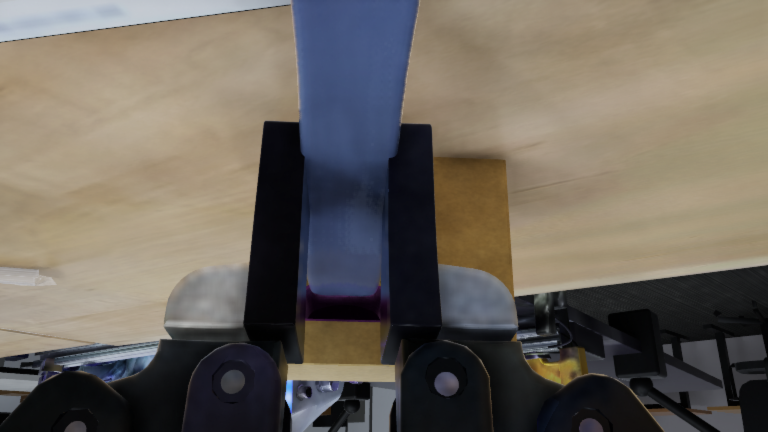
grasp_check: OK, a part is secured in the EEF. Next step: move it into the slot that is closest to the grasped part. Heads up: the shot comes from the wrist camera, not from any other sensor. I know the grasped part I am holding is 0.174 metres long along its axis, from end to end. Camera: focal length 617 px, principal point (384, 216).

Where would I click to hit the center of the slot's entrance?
(344, 299)

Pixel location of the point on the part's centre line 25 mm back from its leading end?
(344, 253)

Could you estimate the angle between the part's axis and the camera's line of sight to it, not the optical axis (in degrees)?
21

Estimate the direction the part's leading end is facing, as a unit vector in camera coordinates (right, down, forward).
[-0.07, 0.46, 0.88]

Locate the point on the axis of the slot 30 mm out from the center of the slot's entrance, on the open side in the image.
(345, 270)

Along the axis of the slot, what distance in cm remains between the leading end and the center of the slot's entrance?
Hard to tell when looking along the axis: probably 0 to 0.7 cm. A side view would settle it.

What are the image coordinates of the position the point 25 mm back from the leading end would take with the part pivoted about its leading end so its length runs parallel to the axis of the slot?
(344, 266)

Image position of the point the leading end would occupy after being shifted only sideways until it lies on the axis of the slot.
(344, 297)

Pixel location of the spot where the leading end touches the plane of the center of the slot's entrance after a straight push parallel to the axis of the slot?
(343, 294)

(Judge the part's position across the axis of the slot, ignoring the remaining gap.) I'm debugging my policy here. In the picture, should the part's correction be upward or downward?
Downward

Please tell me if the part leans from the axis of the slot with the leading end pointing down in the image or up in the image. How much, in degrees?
7° down

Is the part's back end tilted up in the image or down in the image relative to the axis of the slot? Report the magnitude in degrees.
7° up

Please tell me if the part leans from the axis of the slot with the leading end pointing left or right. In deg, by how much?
0°

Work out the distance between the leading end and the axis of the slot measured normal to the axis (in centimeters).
0.2

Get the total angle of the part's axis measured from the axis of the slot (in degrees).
7
